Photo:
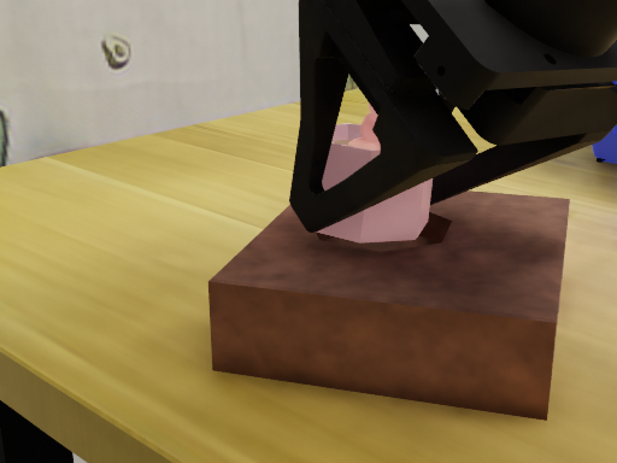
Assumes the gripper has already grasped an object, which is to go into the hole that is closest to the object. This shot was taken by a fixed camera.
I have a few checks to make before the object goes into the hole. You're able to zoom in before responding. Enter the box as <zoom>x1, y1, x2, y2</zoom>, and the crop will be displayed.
<zoom>180, 20, 500, 340</zoom>
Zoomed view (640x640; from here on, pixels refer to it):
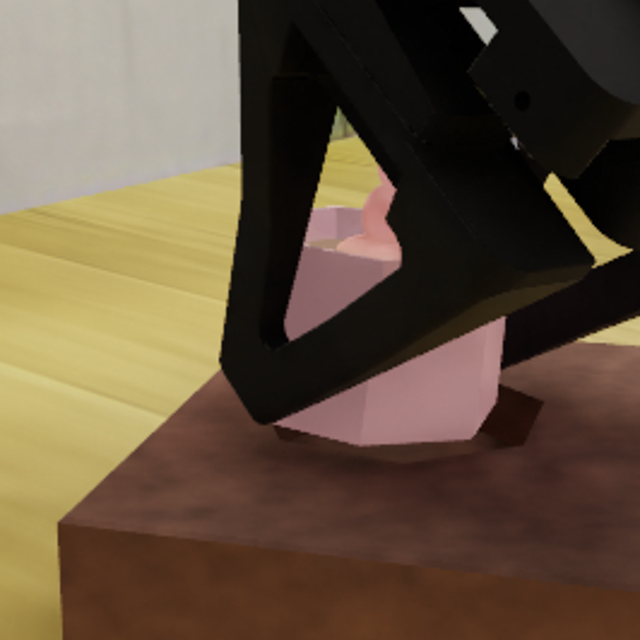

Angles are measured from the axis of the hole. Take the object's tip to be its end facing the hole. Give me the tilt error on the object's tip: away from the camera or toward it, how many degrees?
Toward the camera, 2°

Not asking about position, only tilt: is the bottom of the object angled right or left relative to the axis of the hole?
Left

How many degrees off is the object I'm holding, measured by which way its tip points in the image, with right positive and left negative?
-5°

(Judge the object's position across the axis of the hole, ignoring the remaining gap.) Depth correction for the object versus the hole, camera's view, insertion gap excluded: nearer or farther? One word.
farther

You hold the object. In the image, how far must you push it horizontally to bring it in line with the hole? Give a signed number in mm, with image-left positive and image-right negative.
-6.9 mm

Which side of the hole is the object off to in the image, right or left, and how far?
Left, 6.9 mm

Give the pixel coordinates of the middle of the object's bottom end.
(362, 403)

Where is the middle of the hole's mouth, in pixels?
(401, 409)

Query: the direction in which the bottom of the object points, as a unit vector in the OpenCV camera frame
[-0.07, 0.95, 0.31]

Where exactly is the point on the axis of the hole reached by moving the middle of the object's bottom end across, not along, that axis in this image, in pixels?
(401, 396)

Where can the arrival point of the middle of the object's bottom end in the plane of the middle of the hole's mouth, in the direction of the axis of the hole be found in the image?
(362, 416)

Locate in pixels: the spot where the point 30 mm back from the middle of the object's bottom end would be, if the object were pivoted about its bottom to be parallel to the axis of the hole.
(364, 239)
